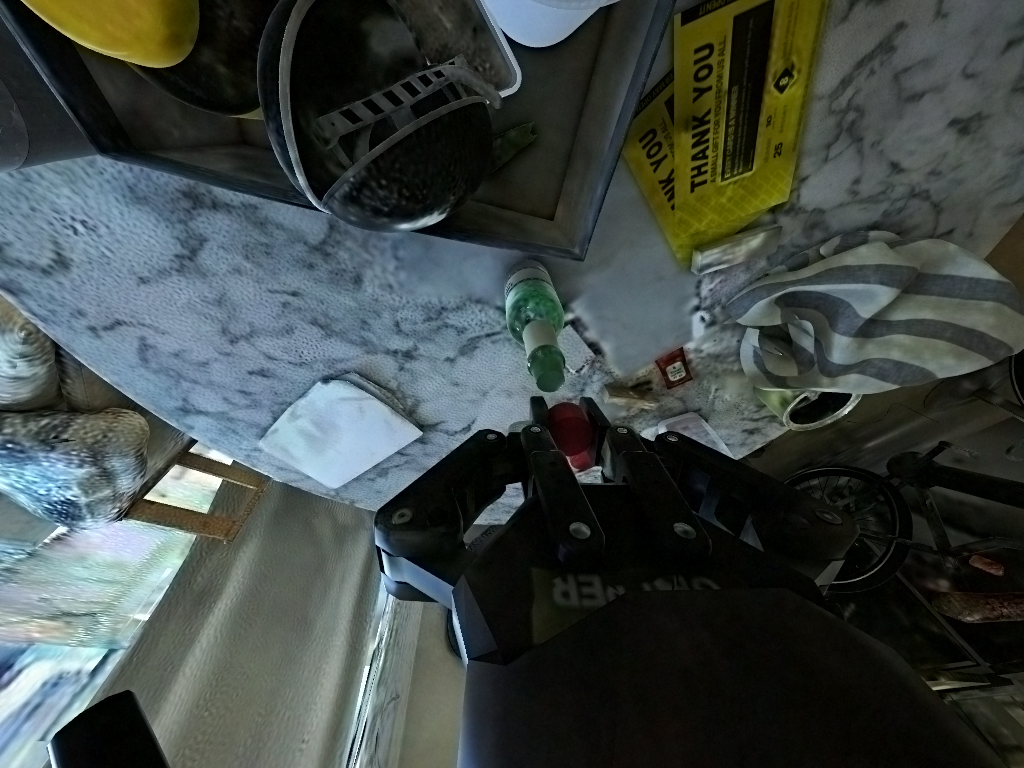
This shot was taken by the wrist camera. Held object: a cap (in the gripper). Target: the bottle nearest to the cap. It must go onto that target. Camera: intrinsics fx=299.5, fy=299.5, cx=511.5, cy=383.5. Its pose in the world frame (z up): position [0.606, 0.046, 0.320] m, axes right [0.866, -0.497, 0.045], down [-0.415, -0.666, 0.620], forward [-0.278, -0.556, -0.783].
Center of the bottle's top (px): (550,381)
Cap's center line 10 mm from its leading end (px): (567,432)
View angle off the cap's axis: 33.6 degrees
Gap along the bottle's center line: 34.4 mm
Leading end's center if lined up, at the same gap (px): (560,421)
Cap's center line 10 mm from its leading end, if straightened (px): (568,435)
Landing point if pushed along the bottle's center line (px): (554,381)

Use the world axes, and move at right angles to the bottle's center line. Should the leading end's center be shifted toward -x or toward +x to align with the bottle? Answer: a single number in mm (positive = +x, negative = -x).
-2.2

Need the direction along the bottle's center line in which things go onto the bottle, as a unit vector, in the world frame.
[0.00, 0.00, -1.00]

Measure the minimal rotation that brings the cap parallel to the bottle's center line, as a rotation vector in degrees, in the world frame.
[13, -4, 0]

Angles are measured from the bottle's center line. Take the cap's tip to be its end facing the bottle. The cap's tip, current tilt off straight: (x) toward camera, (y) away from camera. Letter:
y

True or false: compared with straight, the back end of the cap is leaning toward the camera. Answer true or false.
true

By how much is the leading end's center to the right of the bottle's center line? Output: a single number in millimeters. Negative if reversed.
2.4

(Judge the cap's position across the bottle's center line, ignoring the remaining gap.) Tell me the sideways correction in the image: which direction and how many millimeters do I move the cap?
Left, 2.4 mm
